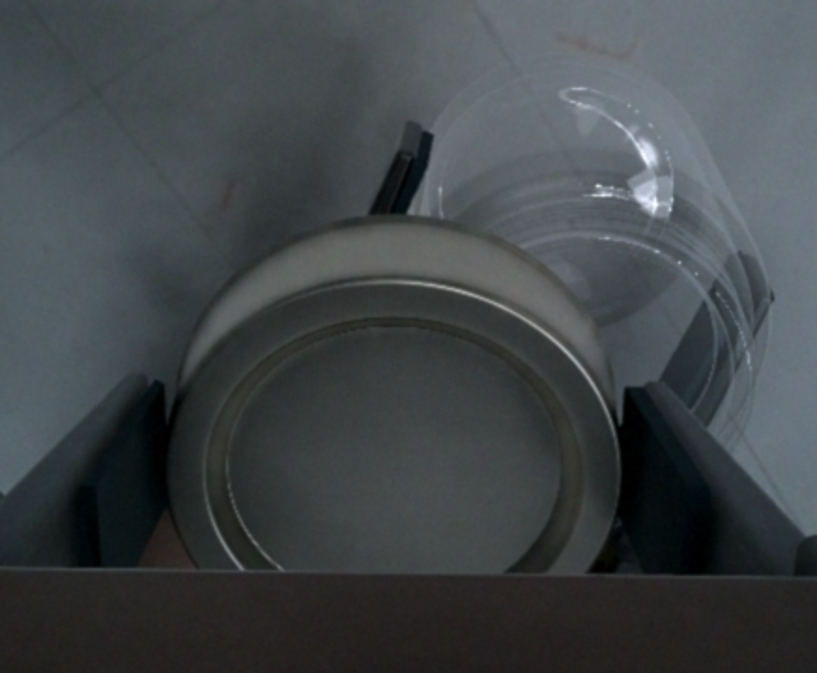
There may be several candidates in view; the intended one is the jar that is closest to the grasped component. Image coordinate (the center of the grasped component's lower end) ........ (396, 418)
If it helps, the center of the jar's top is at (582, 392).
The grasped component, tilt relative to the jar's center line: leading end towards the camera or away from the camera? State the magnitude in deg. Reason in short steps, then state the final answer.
If it were straight, the grasped component would be seen about 31° from end-on
It's seen about 31° from end-on
Its back end leans 31 - 31 = 0°
Final answer: 0°
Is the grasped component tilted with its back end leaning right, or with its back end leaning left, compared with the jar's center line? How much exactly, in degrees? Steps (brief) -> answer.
Leading end at (396, 418)
20 mm back along its center line: (394, 486)
If it were straight, that would be at (384, 485)
The difference has a component of 9.7 px right
At about 6.54 px/mm, that's 9.7 / 6.54 = 1.5 mm
Its back end leans asin(1.5 / 20) = 4° that way, so its leading end points left
Final answer: Right, 4°
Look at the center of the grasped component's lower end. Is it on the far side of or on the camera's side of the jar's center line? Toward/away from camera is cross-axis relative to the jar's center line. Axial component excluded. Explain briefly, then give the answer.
Leading end at (396, 418), jar at (582, 392)
Gap along the axis ≈ 12.9 mm
Pushed straight on, it lands at (402, 381)
Its miss has a component of 4.9 px towards the camera
Scale that way ≈ 4.93 px/mm
Offset = 4.9 / 4.93 = 1.0 mm
Final answer: Camera's side
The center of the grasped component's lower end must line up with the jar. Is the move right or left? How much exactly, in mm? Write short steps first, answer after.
Leading end at (396, 418), jar at (582, 392)
Gap along the axis ≈ 12.9 mm
Pushed straight on, it lands at (402, 381)
Its miss has a component of 180.0 px left
Scale that way ≈ 5.65 px/mm
Offset = 180.0 / 5.65 = 31.9 mm
Final answer: Right, 31.9 mm
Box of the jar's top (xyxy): [412, 233, 758, 531]
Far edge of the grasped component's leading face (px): (398, 591)
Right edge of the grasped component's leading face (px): (614, 417)
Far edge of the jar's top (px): (572, 533)
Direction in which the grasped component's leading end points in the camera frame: [-0.01, -0.45, 0.89]
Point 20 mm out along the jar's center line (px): (589, 453)
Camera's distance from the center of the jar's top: 20.4 cm
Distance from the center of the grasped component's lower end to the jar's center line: 31.9 mm
